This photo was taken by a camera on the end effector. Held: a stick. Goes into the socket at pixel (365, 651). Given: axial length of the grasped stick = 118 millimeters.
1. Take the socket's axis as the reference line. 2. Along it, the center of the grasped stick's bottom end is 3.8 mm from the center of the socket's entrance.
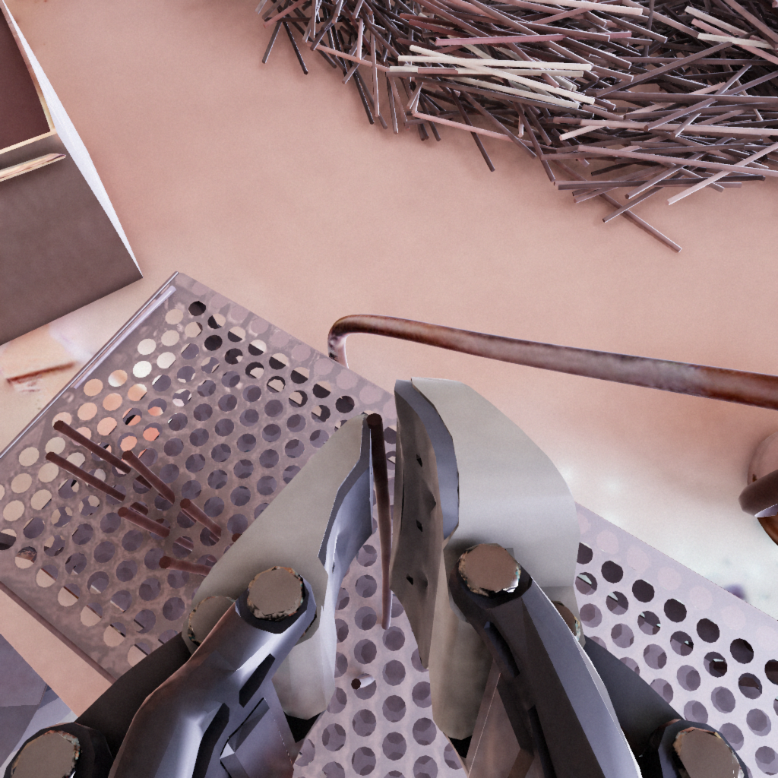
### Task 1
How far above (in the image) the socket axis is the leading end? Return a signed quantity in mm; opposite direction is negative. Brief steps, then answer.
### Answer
Leading end at (385, 625), socket at (365, 651)
Gap along the axis ≈ 3.8 mm
Pushed straight in, it lands at (386, 626)
Its miss has a component of 25.2 px up in the image
Scale that way ≈ 3.1 px/mm
Offset = 25.2 / 3.1 = 8.1 mm
=> 8.1
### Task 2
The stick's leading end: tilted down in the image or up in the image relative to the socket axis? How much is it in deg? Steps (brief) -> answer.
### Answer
Leading end at (385, 625)
50 mm back along its center line: (382, 565)
If it were straight, that would be at (380, 616)
The difference has a component of 51.5 px up in the image
At about 3.81 px/mm, that's 51.5 / 3.81 = 13.5 mm
Its back end leans asin(13.5 / 50) = 16° that way, so its leading end points down in the image
=> down, 16 degrees
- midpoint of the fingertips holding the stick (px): (379, 423)
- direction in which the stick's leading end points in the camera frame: [0.01, 0.65, 0.76]
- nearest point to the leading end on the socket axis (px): (364, 651)
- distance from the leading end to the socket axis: 10.9 mm
